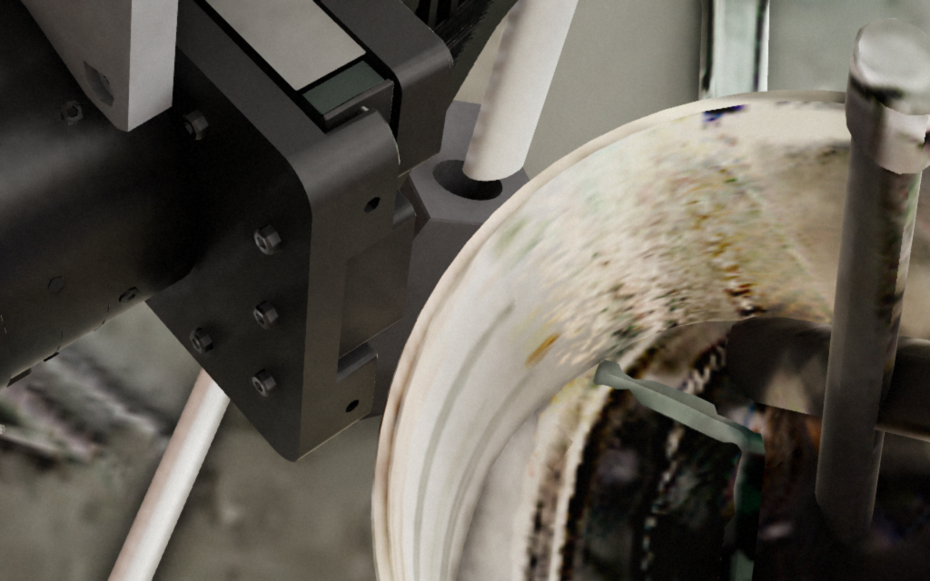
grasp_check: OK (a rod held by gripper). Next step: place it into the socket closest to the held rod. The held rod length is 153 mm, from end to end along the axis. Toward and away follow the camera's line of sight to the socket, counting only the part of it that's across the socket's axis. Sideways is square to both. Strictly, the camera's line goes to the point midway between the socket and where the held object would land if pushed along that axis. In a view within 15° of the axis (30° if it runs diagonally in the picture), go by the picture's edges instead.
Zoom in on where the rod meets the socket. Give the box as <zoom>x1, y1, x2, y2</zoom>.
<zoom>330, 0, 670, 340</zoom>
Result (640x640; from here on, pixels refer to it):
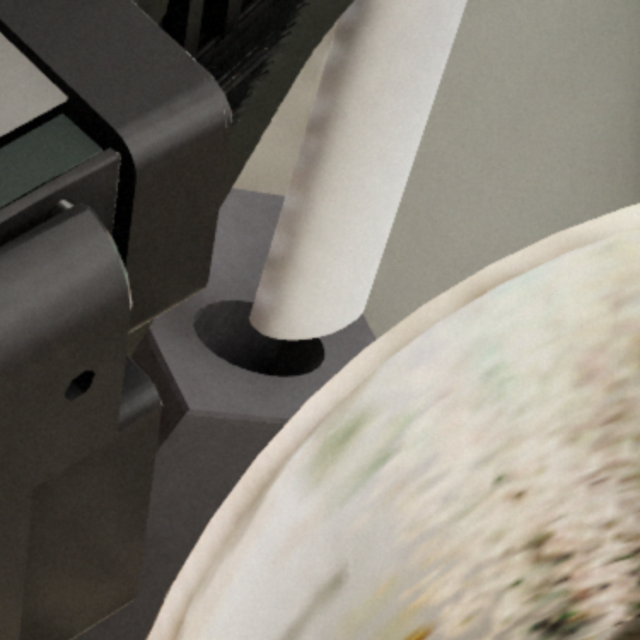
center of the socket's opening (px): (260, 338)
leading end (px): (305, 317)
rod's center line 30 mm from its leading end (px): (373, 101)
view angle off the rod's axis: 46°
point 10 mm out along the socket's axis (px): (310, 272)
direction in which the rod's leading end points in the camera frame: [-0.21, 0.64, 0.74]
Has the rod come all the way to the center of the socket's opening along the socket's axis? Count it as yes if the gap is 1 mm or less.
no
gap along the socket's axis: 6.6 mm
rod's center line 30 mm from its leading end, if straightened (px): (467, 108)
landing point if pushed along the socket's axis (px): (271, 361)
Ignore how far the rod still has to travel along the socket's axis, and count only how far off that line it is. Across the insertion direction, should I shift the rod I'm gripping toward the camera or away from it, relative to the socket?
I should shift it away from the camera.
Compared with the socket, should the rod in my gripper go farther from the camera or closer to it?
It should go farther from the camera.
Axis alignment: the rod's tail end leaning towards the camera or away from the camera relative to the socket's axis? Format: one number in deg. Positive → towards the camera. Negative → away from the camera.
14
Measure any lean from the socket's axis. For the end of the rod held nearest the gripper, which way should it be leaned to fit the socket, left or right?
right
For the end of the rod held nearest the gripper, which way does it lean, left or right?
left
